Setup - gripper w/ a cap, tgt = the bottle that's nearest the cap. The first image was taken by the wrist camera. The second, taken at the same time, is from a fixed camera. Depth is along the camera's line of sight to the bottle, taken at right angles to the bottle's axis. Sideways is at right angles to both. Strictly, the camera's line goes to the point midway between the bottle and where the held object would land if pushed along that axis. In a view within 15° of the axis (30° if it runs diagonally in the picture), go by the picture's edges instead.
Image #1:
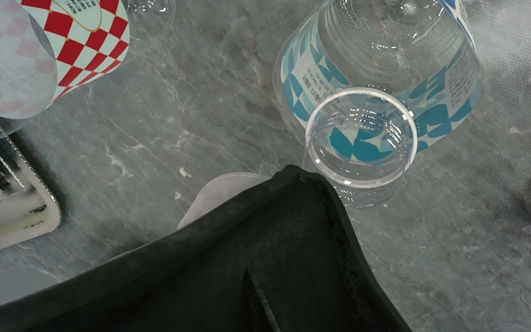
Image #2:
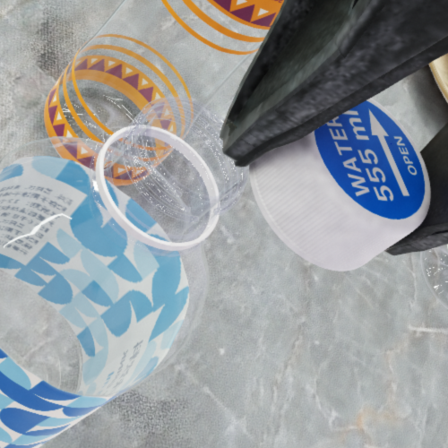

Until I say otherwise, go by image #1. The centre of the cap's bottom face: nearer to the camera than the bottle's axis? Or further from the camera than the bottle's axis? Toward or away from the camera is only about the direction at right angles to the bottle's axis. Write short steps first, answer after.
Image #1: leading end at (253, 226), bottle at (350, 168)
Image #2: leading end at (316, 196), bottle at (198, 149)
Let g be the gap along the axis, d the offset away from image #1's camera, and s the offset to the right in image #1
s ≈ -16.6 mm
In image #1 it looks 19.0 mm out along the axis: 0.53 g + 0.84 d + 0.11 s = 19.0
In image #2 it looks 21.3 mm across the axis (down is positive): 0.79 d - 0.61 s = 21.3
Solving: g = 16.9 mm, d = 14.1 mm
Answer: further
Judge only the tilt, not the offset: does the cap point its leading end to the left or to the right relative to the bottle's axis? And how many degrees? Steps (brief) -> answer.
Leading end at (253, 226)
10 mm back along its center line: (240, 254)
If it were straight, that would be at (240, 254)
The difference has a component of 0.1 px to the right
At about 4.56 px/mm, that's 0.1 / 4.56 = 0.0 mm
Its tail end leans asin(0.0 / 10) = 0° that way
Answer: 0 degrees
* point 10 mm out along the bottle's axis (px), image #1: (344, 191)
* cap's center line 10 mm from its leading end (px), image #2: (352, 168)
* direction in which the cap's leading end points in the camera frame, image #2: [-0.52, 0.42, 0.74]
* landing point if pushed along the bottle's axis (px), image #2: (262, 237)
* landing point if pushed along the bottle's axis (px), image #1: (272, 187)
